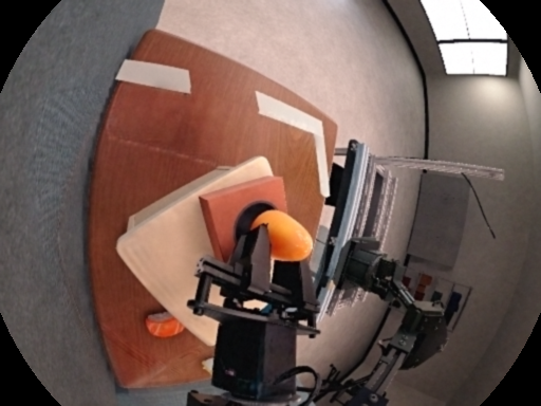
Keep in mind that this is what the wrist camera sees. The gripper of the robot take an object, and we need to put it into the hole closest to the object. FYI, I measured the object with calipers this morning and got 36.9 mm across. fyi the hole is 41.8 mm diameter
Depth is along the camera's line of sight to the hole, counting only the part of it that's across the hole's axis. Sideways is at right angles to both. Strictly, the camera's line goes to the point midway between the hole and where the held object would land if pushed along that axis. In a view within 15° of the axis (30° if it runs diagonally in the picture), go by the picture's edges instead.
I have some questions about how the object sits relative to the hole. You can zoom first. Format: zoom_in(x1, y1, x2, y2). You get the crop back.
zoom_in(230, 150, 370, 290)
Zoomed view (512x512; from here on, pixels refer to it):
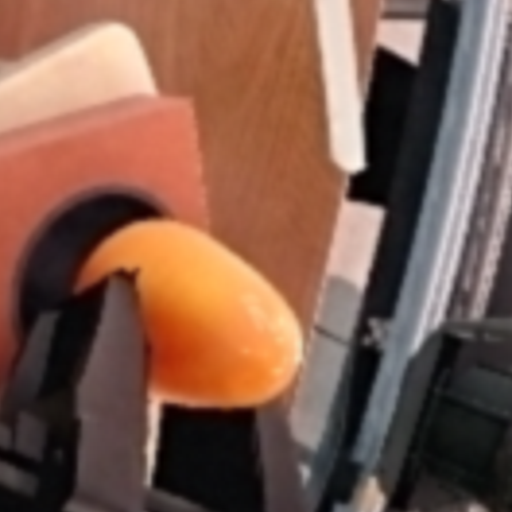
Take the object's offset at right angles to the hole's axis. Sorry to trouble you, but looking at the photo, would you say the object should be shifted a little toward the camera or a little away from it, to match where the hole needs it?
toward
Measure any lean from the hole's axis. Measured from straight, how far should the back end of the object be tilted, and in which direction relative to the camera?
9°, away from the camera
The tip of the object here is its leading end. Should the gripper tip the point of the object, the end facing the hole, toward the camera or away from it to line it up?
Toward the camera
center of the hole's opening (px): (105, 290)
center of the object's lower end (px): (147, 304)
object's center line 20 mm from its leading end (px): (199, 327)
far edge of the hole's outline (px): (170, 320)
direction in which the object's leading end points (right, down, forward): [-0.49, -0.09, 0.87]
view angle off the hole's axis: 38 degrees
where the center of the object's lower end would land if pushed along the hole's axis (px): (131, 296)
